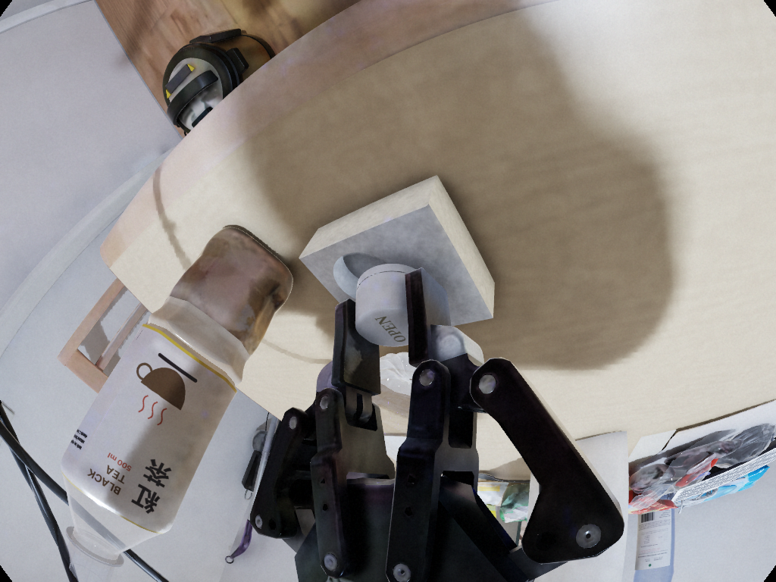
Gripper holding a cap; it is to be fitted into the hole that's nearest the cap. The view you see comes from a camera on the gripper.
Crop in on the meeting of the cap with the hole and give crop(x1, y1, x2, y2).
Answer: crop(310, 190, 530, 410)
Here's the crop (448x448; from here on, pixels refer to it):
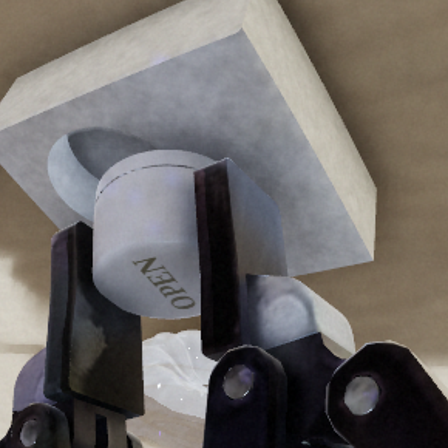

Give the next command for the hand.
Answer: Swing the cap's tail end 14° left, pivoting on its leading end. Shift the cap 12.5 mm left and 5.8 mm to the far side. Then slide it straight in.

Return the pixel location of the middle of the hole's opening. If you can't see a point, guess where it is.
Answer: (113, 182)

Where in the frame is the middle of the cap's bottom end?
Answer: (168, 199)

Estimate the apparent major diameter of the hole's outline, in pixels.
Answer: 141 px

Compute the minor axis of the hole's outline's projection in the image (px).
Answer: 95 px

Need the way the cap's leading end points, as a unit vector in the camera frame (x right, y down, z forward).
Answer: [0.03, -0.79, 0.62]

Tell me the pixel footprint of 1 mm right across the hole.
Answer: 4.5

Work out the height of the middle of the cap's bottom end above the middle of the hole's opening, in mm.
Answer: 4.0 mm

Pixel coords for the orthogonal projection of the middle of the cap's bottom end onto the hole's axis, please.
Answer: (108, 195)

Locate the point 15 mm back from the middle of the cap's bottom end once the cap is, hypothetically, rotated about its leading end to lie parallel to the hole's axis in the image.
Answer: (150, 252)

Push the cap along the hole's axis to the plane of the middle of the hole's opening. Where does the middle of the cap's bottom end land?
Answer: (173, 186)

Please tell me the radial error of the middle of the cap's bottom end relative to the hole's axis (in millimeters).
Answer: 13.8 mm

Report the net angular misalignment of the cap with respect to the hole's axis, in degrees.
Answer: 14°
